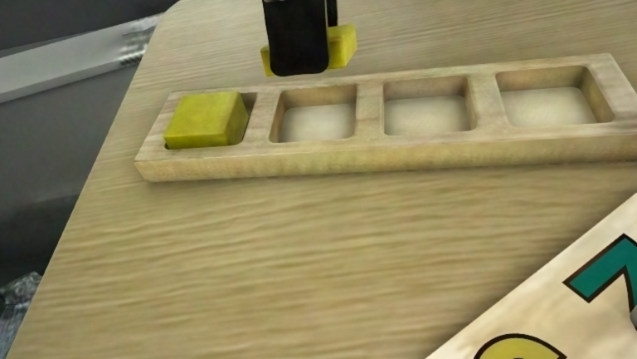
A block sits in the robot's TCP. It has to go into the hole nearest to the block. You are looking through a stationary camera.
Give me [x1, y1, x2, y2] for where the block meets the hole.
[200, 10, 420, 230]
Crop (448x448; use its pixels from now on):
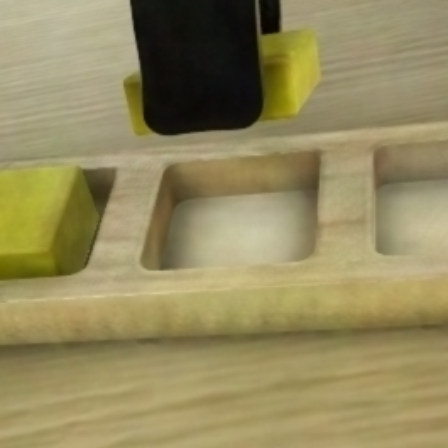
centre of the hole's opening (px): (233, 207)
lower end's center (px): (232, 107)
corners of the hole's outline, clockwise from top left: (165, 161), (321, 148), (314, 261), (136, 271)
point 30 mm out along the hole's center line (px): (207, 91)
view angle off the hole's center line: 53°
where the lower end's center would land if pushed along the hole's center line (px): (254, 219)
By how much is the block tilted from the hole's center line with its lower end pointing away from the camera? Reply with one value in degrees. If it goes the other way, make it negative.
-20
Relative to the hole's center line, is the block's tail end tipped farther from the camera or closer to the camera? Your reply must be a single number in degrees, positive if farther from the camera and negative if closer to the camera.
20
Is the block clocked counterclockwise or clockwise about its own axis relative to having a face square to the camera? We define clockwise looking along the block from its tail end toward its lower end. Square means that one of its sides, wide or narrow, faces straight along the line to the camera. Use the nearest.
clockwise
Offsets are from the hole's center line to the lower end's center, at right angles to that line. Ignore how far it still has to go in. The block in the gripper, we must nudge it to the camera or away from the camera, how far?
Away from the camera, 6.0 mm.
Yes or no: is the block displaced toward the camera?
Yes
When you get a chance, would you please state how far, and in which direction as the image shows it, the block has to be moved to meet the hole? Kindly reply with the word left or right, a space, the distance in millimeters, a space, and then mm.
left 4.1 mm
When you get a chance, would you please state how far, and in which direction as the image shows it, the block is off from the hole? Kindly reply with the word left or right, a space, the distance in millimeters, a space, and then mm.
right 4.1 mm
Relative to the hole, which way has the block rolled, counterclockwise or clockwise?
clockwise
